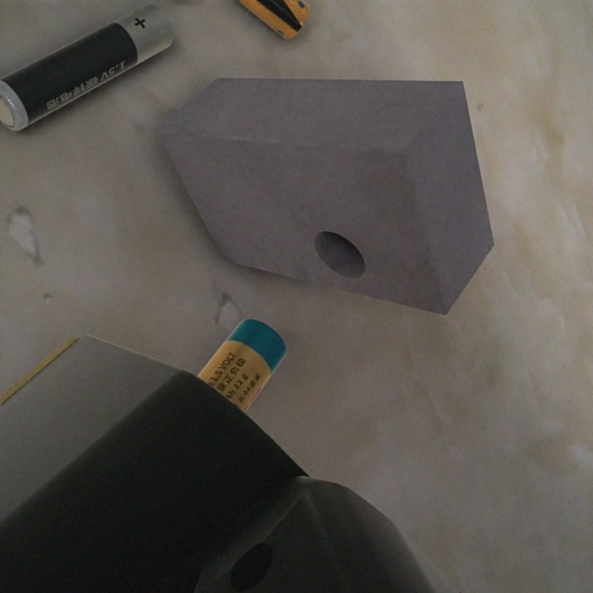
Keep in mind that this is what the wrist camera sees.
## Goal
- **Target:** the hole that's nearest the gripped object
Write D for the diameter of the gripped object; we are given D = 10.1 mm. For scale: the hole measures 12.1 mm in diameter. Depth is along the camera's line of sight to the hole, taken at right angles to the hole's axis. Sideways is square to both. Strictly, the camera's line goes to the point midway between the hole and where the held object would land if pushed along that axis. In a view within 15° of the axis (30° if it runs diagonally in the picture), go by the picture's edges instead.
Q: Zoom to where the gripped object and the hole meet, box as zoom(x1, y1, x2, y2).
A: zoom(170, 120, 460, 410)
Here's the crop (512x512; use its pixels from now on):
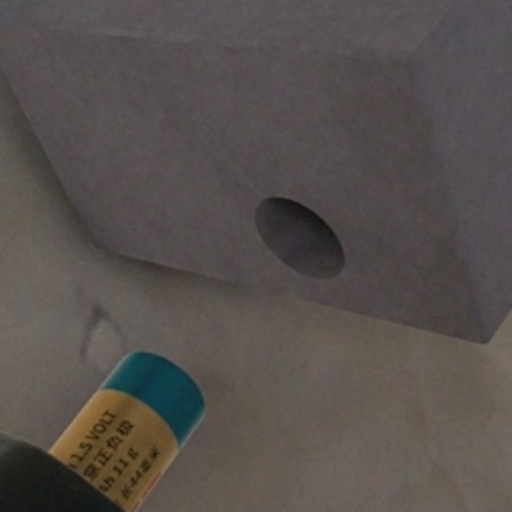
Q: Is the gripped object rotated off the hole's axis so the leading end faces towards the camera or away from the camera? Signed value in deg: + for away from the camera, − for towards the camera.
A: 5.3
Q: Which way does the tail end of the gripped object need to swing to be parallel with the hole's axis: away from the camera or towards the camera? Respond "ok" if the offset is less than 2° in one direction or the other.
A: Away
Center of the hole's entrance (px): (298, 238)
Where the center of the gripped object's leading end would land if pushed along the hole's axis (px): (300, 225)
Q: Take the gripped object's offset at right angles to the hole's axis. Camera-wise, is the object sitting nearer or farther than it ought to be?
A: nearer
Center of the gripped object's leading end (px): (167, 381)
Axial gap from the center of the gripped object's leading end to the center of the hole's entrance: 25.0 mm
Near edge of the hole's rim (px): (318, 215)
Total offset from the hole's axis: 2.5 mm
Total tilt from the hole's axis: 6.0°
